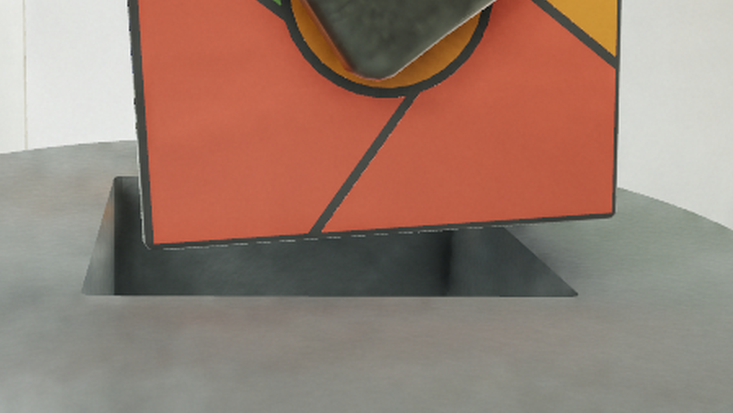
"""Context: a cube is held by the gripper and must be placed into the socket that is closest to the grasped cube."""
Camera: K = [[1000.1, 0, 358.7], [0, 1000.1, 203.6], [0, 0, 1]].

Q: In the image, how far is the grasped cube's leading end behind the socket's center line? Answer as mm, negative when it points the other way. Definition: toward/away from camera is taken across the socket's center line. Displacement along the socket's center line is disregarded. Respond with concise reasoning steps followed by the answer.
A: Leading end at (347, 192), socket at (311, 226)
Gap along the axis ≈ 4.9 mm
Pushed straight in, it lands at (345, 225)
Its miss has a component of 3.5 px away from the viewer
Scale that way ≈ 1.85 px/mm
Offset = 3.5 / 1.85 = 1.9 mm
So: 1.9
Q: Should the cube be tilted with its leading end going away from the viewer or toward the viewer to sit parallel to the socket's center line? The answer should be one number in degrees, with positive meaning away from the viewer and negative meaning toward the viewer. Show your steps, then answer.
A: If it were straight, the cube would be seen about 76° from end-on
It's seen about 80° from end-on
Its back end leans 80 - 76 = 4° away from the viewer, so its leading end points toward the viewer
So: 4
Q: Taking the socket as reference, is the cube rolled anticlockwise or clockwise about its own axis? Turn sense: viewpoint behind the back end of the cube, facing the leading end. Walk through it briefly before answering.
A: Across its leading end, its midline runs from (145, 205) to (534, 181)
Matched to the socket, that would run from (145, 203) to (536, 182)
So it's rolled about 2° anticlockwise
So: anticlockwise
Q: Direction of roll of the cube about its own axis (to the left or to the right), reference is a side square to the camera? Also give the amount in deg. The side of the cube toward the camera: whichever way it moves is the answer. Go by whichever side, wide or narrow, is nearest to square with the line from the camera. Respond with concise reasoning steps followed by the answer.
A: Across its leading end, its midline runs from (145, 205) to (534, 181)
Square to the camera, that would run from (148, 198) to (544, 187)
So it's rolled about 11° to the right
So: right, 11 degrees
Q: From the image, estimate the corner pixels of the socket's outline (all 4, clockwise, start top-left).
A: (114, 175), (455, 183), (582, 297), (79, 295)
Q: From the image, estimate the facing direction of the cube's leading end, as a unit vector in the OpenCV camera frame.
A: [0.02, 0.98, 0.19]
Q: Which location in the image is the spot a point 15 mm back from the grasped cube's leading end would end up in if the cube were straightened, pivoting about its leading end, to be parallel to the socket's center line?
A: (353, 89)
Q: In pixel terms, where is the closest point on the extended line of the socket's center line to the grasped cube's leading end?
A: (313, 194)
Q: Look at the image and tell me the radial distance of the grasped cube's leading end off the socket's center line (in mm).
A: 5.2 mm
